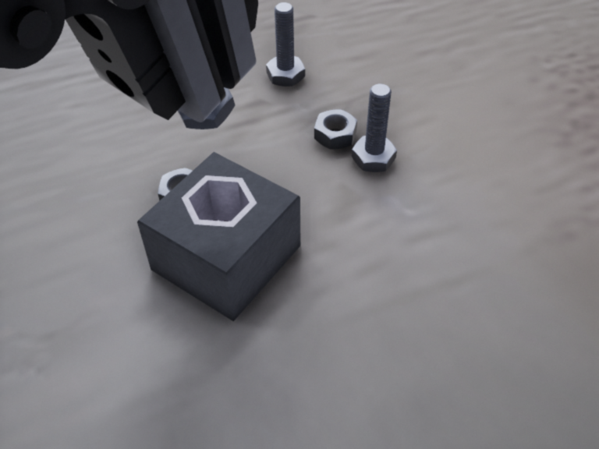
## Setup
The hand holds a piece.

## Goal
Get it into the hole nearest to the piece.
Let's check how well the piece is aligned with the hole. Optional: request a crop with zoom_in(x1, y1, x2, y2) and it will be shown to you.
zoom_in(90, 40, 290, 240)
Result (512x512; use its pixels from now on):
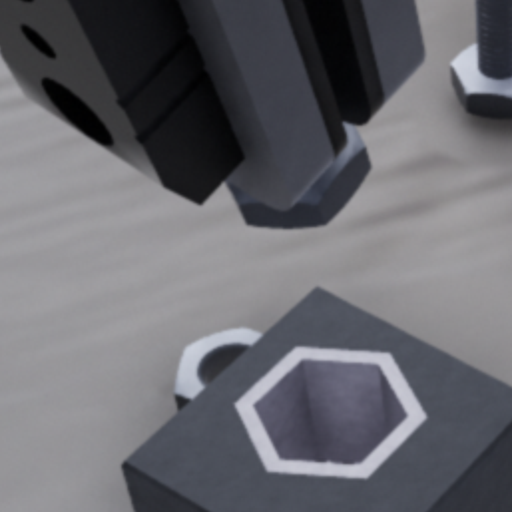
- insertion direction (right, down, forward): [0.01, 0.64, 0.77]
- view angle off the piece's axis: 37°
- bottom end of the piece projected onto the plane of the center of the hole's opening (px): [329, 407]
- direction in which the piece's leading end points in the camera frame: [0.09, 0.42, 0.90]
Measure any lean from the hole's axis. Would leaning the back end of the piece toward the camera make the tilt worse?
Yes
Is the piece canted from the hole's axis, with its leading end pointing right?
yes
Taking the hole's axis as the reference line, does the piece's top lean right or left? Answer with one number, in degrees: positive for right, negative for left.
-7
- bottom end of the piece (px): [295, 171]
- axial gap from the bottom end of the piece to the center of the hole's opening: 30.2 mm
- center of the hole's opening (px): [330, 410]
